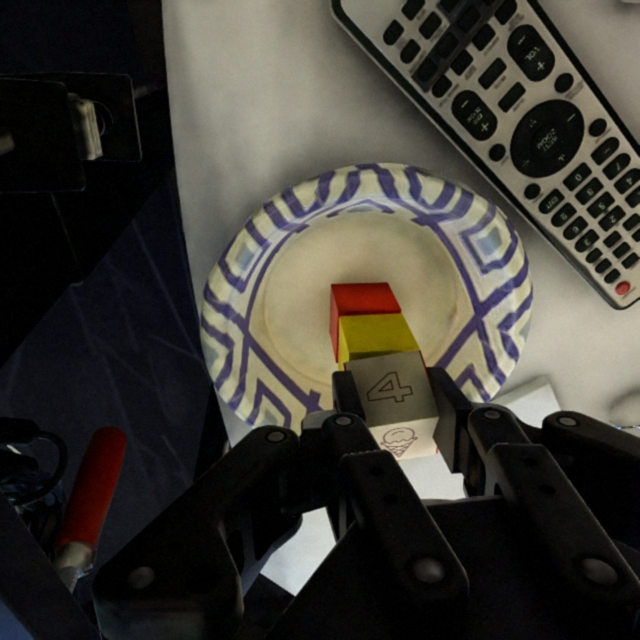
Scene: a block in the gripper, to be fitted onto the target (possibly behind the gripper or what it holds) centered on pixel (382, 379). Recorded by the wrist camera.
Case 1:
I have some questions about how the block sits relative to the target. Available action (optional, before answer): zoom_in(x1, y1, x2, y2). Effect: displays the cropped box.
zoom_in(310, 310, 480, 480)
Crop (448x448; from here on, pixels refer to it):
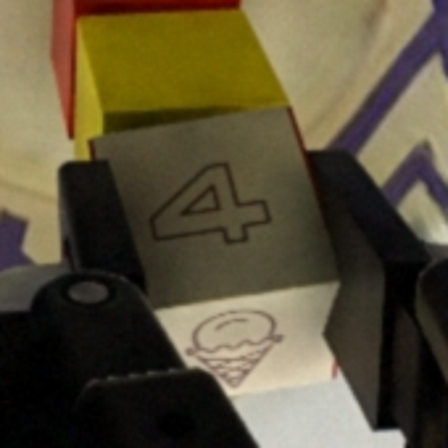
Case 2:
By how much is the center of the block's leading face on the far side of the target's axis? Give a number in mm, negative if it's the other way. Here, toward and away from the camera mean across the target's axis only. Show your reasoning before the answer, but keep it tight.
Leading end at [191, 175], target at [191, 183]
Gap along the axis ≈ 5.6 mm
Pushed straight on, it lands at [183, 153]
Its miss has a component of 31.0 px to the near side
Scale that way ≈ 5.01 px/mm
Offset = 31.0 / 5.01 = 6.2 mm
Answer: -6.2
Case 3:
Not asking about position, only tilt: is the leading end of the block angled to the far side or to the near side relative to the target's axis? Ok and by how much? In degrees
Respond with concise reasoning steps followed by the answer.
If it were straight, the block would be seen about 40° from end-on
It's seen about 55° from end-on
Its tail end leans 55 - 40 = 15° to the far side, so its leading end points to the near side
Answer: 15° to the near side
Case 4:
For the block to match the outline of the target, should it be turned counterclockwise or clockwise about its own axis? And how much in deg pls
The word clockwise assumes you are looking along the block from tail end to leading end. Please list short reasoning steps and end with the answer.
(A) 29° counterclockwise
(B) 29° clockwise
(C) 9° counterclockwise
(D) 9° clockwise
Across its leading end, its midline runs from [95, 191] to [288, 160]
Matched to the target, that would run from [94, 182] to [287, 169]
So it's rolled about 9° counterclockwise
Answer: D
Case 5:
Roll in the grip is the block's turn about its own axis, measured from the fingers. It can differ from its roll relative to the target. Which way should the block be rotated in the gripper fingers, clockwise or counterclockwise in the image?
Clockwise
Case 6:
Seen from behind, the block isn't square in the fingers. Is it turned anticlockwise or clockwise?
anticlockwise
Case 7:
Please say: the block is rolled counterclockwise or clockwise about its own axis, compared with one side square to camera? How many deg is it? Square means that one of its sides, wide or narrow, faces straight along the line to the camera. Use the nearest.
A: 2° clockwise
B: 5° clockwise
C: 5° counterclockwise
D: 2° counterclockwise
B
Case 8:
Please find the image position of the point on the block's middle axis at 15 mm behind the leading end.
[211, 261]
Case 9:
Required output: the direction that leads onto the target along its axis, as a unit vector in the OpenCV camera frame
[-0.10, -0.51, 0.85]
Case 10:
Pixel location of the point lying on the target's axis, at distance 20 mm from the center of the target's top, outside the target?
[221, 270]
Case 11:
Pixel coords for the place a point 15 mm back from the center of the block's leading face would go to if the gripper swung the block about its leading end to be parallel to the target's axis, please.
[214, 241]
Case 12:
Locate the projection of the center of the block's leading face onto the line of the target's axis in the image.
[199, 206]
